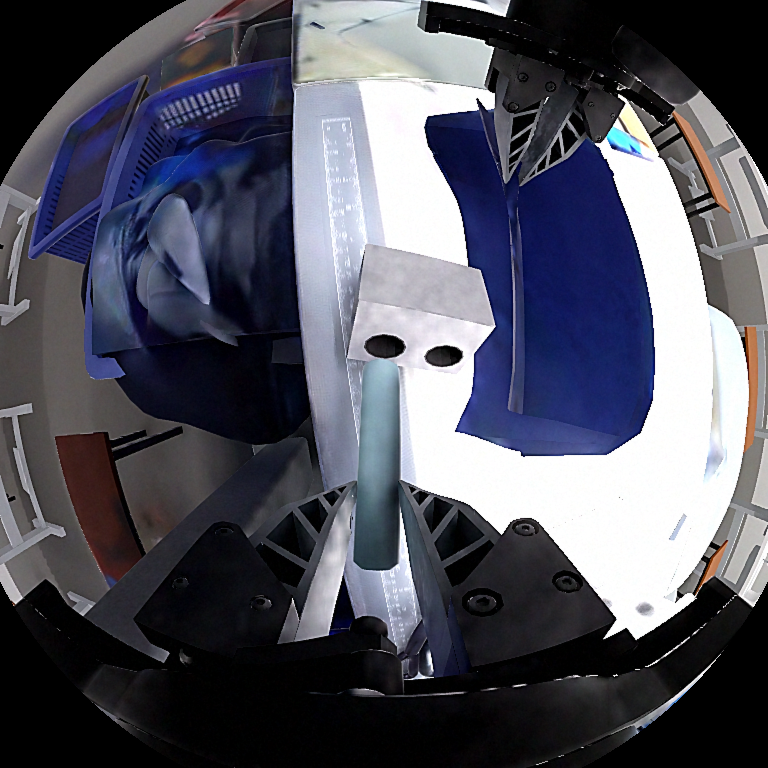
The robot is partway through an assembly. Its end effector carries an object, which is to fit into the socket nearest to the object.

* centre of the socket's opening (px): [385, 347]
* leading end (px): [381, 365]
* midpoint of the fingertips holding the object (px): [377, 485]
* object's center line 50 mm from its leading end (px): [378, 467]
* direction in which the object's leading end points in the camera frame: [0.02, -0.87, 0.50]
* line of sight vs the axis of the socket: 54°
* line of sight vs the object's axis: 57°
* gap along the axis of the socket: 12.2 mm
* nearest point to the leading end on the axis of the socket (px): [384, 367]
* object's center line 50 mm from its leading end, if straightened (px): [376, 467]
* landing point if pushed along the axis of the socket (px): [382, 345]
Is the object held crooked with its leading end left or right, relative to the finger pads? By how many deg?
right, 2°
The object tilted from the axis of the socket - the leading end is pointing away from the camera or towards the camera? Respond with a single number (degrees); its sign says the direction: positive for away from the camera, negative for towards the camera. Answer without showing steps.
0
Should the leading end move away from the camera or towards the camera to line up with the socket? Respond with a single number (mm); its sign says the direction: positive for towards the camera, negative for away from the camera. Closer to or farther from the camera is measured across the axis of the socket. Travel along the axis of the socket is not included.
-1.6
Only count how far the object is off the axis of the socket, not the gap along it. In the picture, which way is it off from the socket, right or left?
left
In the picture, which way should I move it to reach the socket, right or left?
right
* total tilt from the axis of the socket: 1°
